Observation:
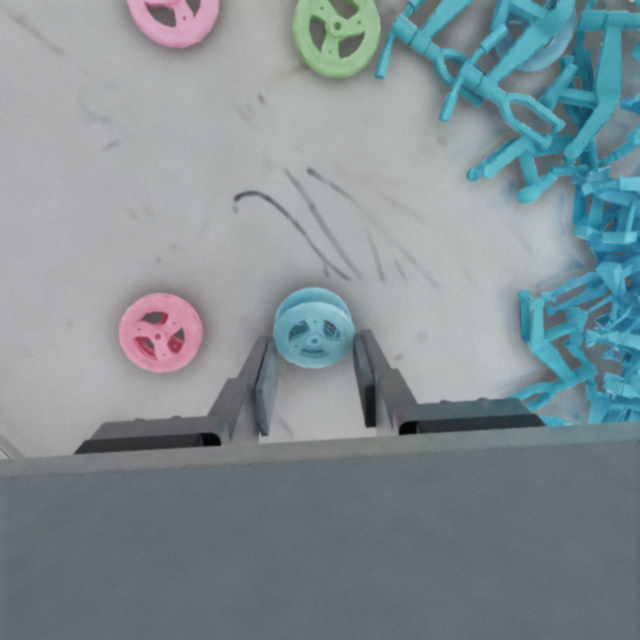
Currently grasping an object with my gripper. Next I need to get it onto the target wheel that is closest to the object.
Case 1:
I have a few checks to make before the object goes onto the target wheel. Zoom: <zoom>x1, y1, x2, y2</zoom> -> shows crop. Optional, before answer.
<zoom>230, 270, 360, 400</zoom>
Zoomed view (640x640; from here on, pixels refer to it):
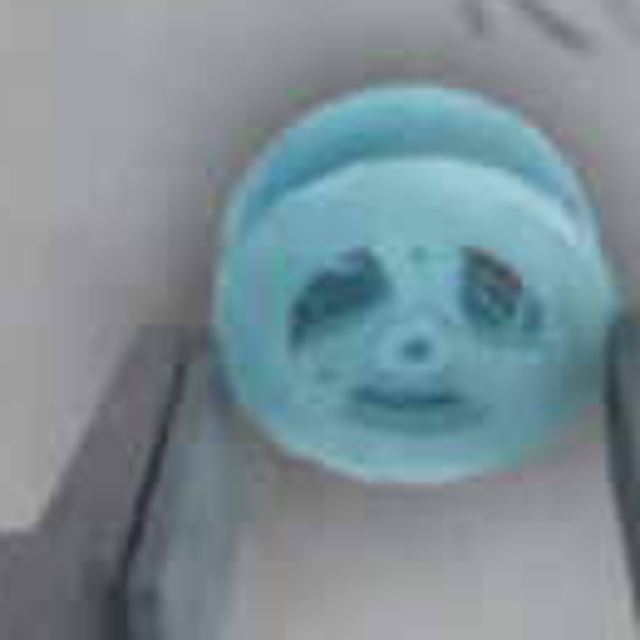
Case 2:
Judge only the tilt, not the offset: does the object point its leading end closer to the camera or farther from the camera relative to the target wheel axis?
closer
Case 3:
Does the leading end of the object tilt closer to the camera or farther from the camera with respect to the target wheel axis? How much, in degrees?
23.3 degrees closer
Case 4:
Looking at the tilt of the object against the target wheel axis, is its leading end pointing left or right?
right
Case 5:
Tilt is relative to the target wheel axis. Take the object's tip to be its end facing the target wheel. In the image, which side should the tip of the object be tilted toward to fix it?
Left
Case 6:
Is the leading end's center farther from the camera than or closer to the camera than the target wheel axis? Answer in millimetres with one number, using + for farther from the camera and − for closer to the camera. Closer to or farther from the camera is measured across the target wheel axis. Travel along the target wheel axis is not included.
1
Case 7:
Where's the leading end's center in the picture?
(415, 307)
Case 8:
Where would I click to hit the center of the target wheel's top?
(410, 281)
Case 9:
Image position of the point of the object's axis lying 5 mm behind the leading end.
(416, 349)
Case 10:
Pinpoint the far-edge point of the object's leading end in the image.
(453, 446)
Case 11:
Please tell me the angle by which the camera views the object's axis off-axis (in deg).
39.8
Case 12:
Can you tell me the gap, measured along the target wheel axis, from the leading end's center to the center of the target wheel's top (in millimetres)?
6
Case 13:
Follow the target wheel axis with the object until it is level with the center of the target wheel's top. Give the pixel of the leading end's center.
(411, 288)
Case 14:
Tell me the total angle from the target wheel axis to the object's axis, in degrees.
24.2
